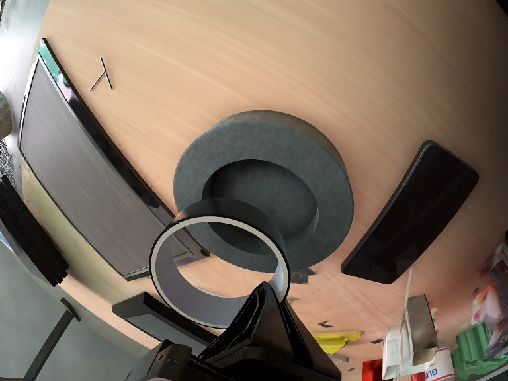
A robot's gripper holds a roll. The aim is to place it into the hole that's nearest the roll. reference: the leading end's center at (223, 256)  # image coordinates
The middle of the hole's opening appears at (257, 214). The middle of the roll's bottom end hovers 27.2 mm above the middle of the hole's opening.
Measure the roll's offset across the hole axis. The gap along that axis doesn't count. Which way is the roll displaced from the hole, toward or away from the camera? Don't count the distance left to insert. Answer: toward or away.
away
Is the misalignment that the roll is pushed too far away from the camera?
Yes
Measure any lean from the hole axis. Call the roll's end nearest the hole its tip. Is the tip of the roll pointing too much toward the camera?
No
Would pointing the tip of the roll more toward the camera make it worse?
No
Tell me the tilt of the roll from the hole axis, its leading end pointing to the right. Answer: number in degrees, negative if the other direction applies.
-5
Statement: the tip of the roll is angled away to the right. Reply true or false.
false
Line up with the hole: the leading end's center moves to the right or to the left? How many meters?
0.0115 m right
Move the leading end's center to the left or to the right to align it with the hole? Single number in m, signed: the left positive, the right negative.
-0.0115
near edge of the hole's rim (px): (278, 164)
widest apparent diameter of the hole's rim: 119 px
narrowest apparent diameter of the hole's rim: 93 px
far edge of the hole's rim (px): (242, 250)
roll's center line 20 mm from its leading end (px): (219, 272)
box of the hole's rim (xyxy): [201, 159, 318, 255]
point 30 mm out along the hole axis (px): (247, 244)
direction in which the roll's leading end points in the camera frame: [0.02, -0.24, 0.97]
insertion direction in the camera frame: [0.22, -0.53, 0.82]
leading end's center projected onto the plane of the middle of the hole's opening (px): (234, 230)
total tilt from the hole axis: 22°
